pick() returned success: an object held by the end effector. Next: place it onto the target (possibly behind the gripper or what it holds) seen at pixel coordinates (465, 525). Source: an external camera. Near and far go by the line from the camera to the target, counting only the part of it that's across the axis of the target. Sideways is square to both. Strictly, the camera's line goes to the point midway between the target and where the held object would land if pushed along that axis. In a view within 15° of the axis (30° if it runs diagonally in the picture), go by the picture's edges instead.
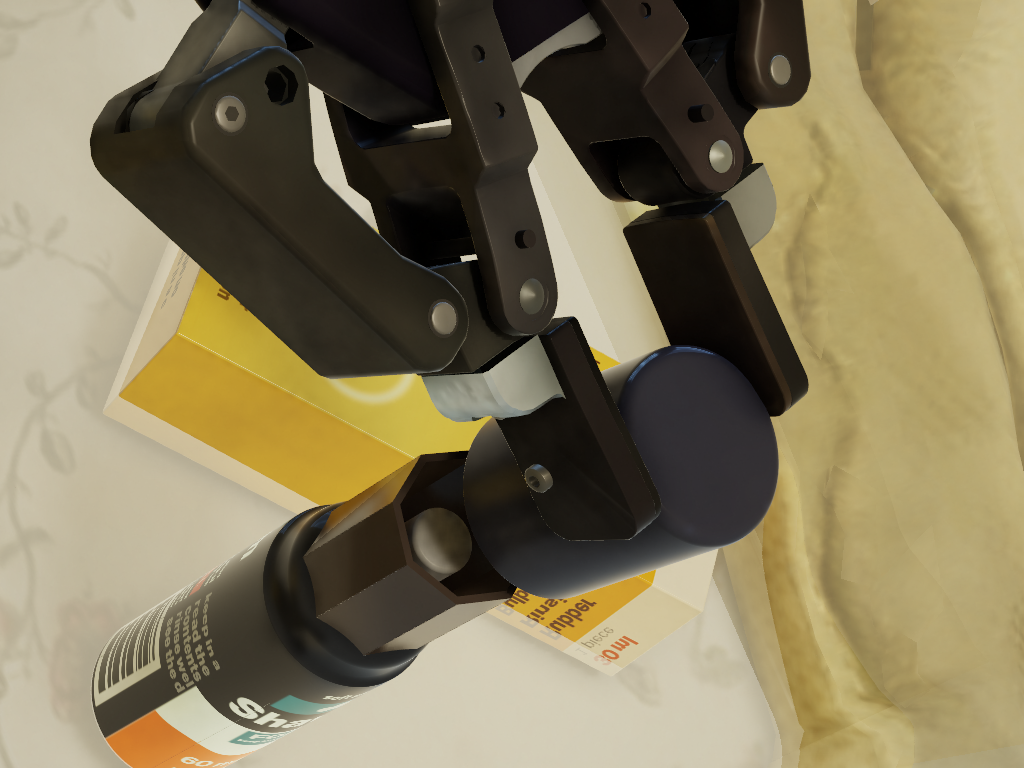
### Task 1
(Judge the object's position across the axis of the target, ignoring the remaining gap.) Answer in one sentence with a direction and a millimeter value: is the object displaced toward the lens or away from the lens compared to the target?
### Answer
It is displaced 13.2 mm away from the lens.
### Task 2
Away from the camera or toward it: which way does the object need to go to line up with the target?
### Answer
toward
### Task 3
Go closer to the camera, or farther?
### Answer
Closer.
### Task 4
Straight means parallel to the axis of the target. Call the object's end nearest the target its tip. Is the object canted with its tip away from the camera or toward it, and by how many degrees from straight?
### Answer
Tip toward the camera, 3°
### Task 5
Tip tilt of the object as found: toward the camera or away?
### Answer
As found, the tip is tilted 3° toward the camera.
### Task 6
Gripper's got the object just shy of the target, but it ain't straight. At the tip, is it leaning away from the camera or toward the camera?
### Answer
Toward
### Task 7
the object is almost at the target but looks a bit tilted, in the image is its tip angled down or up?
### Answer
its tip is angled up.
